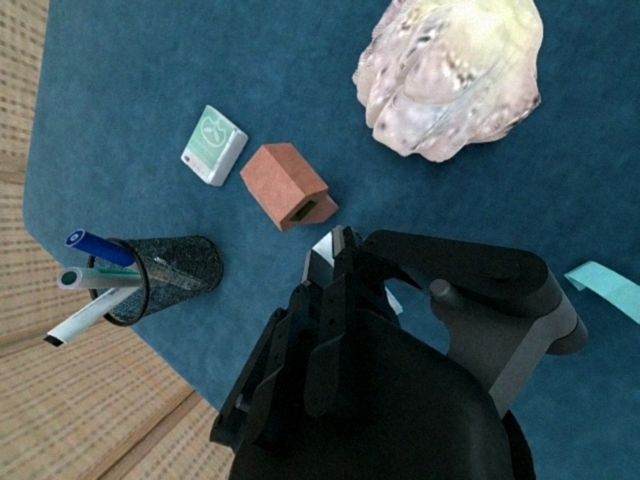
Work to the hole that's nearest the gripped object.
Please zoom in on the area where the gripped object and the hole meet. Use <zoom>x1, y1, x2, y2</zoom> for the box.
<zoom>270, 180, 370, 280</zoom>
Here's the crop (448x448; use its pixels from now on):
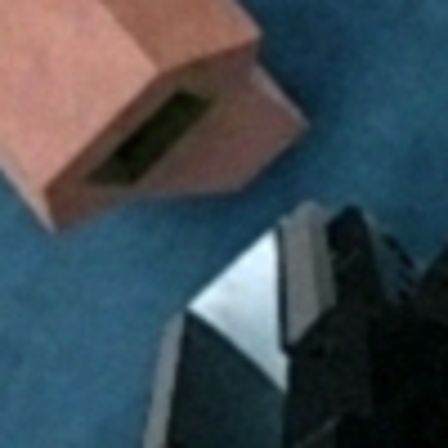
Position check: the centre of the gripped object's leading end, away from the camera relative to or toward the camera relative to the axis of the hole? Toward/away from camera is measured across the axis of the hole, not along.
Away
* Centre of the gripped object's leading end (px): [245, 251]
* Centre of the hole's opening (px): [154, 140]
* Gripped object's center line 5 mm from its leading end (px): [264, 274]
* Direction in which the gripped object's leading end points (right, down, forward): [-0.63, -0.77, 0.13]
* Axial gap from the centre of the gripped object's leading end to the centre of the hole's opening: 22.4 mm
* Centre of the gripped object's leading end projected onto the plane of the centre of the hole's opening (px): [163, 151]
